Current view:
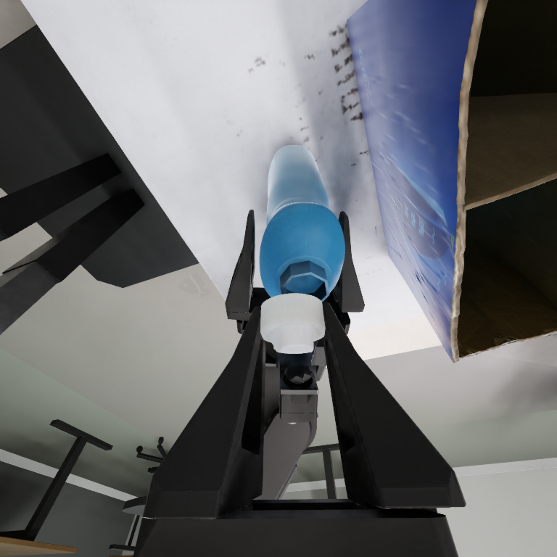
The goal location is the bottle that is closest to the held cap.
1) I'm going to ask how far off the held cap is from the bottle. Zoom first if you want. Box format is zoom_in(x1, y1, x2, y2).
zoom_in(200, 230, 360, 390)
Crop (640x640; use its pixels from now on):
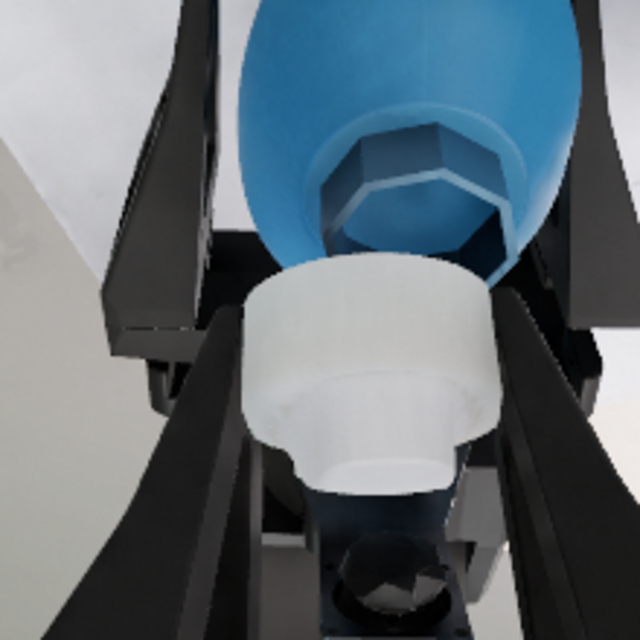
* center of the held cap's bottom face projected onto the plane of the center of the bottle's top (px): (365, 264)
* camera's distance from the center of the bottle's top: 13.4 cm
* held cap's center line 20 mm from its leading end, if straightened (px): (374, 438)
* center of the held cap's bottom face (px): (367, 311)

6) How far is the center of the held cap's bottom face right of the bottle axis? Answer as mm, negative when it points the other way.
-7.5
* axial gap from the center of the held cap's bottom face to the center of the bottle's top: 8.8 mm

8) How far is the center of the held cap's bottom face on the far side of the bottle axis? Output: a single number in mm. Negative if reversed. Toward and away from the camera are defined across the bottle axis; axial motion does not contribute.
2.2

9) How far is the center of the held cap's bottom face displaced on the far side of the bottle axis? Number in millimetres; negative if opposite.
2.2
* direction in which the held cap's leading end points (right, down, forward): [-0.02, -0.85, 0.52]

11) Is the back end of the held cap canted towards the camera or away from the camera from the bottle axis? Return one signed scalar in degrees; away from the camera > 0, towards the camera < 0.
20

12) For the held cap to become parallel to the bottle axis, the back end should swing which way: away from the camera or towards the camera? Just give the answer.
towards
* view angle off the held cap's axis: 65 deg
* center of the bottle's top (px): (420, 248)
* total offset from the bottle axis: 7.8 mm
